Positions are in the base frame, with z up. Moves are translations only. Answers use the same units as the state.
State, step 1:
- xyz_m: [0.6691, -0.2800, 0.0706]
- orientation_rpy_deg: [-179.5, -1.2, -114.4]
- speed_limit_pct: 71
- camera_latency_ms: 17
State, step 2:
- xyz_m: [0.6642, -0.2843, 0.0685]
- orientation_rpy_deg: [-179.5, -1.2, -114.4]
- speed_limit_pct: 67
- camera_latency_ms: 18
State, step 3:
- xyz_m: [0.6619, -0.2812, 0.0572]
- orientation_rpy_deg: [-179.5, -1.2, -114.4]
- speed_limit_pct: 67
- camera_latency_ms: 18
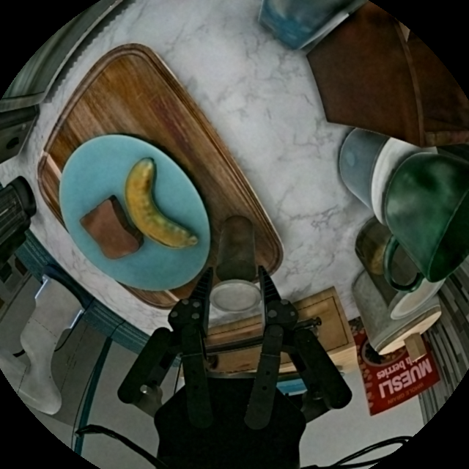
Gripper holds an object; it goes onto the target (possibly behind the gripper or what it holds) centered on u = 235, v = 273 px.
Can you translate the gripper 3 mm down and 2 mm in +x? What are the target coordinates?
[0.6639, -0.2812, 0.0542]
